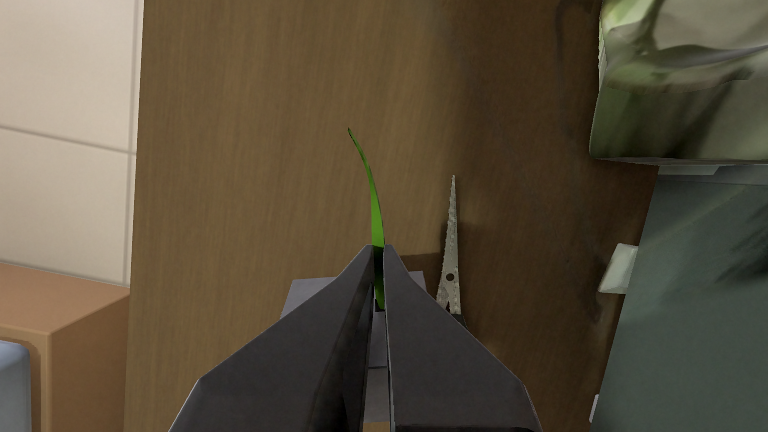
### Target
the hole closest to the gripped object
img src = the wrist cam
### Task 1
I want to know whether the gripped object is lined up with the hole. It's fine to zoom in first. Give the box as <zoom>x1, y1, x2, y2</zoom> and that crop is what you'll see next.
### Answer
<zoom>330, 240, 430, 340</zoom>
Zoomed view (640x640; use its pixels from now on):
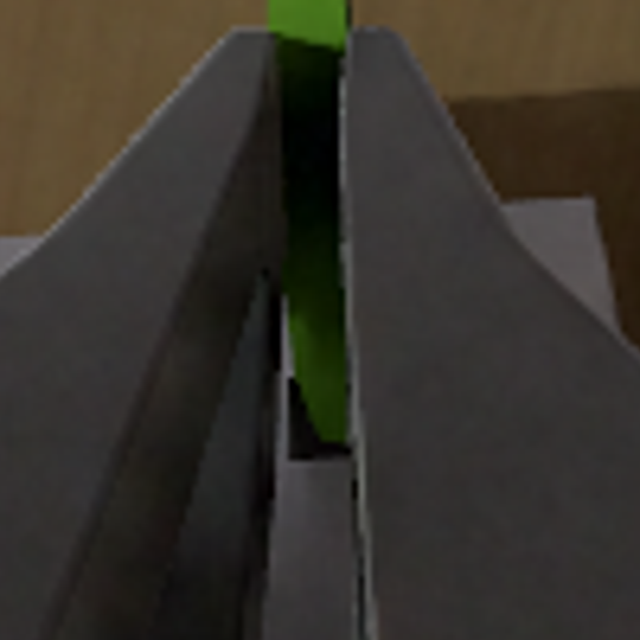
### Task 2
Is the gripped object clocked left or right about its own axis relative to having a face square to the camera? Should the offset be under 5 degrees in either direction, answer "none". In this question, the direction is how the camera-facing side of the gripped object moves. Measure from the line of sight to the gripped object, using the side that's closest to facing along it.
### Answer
left
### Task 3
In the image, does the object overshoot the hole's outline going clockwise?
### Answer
Yes.
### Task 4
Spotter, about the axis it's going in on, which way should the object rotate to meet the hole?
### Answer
Counterclockwise
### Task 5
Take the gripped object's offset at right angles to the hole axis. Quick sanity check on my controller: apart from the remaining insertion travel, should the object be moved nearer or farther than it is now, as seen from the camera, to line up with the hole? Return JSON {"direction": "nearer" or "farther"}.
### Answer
{"direction": "farther"}
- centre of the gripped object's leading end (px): [337, 430]
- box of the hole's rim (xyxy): [286, 366, 448, 461]
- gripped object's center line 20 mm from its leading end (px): [318, 228]
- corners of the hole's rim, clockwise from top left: [286, 377], [441, 366], [448, 451], [286, 461]
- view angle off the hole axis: 41 degrees
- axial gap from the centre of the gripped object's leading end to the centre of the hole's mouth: 2 mm
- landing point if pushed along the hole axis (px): [339, 450]
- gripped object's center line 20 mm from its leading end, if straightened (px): [315, 225]
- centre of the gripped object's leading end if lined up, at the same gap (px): [363, 393]
